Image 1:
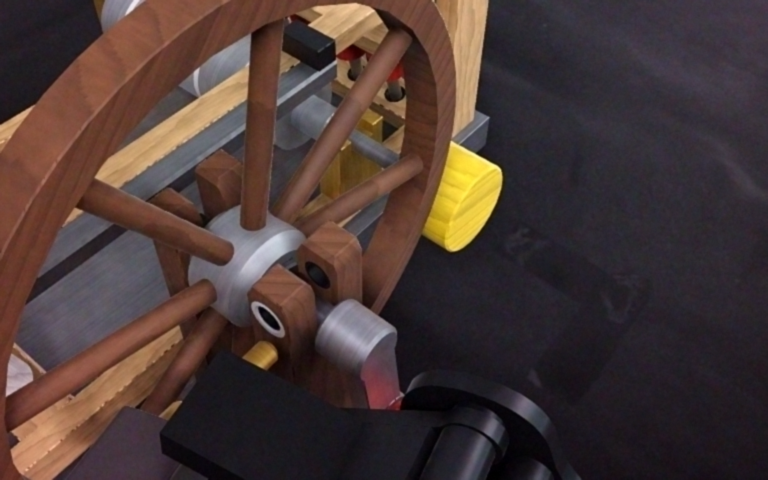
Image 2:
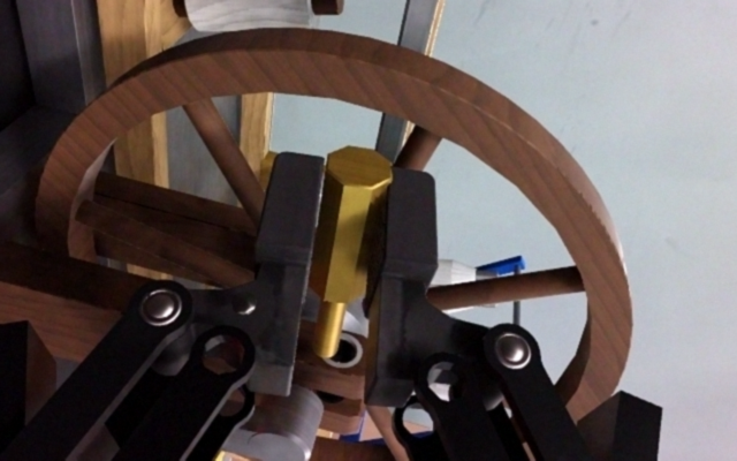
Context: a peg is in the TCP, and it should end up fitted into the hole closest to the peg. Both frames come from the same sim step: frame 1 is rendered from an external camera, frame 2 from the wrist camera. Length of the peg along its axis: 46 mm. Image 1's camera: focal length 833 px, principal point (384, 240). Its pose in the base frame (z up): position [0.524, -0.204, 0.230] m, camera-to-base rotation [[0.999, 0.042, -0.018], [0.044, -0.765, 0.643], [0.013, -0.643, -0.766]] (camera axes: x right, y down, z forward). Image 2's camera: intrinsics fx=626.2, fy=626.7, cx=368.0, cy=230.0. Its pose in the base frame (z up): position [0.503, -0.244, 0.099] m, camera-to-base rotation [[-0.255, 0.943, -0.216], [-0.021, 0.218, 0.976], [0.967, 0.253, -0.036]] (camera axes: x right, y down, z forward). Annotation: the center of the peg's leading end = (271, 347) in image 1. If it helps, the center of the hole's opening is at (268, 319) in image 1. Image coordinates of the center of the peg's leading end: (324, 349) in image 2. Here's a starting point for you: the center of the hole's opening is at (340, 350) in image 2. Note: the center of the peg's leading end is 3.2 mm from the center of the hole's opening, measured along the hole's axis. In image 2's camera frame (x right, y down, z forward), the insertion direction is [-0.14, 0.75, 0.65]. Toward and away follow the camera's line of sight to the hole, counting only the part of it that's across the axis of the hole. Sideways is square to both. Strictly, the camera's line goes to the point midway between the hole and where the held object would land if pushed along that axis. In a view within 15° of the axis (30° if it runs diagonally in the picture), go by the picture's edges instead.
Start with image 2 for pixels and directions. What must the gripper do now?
Shift the peg 3 mm right and 3 mm away from the camera. Then guide it straight in.

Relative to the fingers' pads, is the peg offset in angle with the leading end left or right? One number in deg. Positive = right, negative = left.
0

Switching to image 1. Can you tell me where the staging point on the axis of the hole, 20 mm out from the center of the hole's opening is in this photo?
(191, 390)

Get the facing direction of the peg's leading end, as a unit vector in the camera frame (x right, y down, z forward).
[0.62, -0.60, 0.51]

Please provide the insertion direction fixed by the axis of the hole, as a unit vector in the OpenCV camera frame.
[0.64, -0.60, 0.48]

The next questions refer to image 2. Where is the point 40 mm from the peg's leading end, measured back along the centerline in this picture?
(353, 195)

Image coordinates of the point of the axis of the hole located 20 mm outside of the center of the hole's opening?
(353, 282)

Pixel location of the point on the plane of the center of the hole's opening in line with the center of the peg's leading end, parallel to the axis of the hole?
(323, 359)

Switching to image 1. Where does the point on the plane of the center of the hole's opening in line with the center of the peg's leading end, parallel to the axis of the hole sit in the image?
(282, 336)
